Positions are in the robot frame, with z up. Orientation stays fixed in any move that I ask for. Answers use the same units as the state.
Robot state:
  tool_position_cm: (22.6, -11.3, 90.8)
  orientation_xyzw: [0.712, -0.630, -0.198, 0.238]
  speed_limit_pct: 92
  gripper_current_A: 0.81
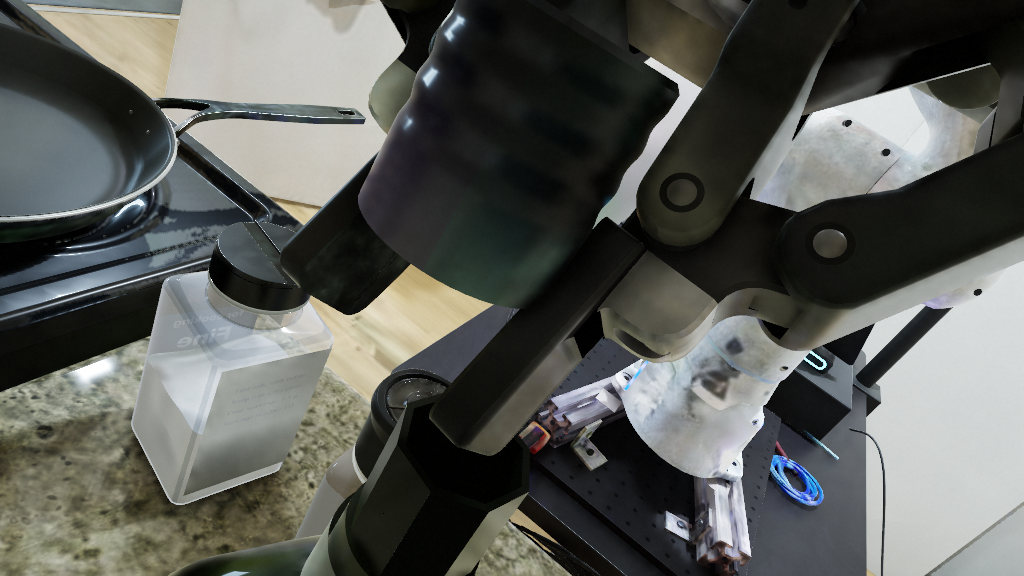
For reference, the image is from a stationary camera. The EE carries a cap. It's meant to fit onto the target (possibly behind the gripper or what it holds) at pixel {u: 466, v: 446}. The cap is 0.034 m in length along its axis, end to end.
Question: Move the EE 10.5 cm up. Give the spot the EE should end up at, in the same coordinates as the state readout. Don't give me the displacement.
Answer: (22.6, -11.3, 101.3)

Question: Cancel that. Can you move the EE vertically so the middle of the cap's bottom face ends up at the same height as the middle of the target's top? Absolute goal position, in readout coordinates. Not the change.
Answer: (22.6, -11.3, 87.3)
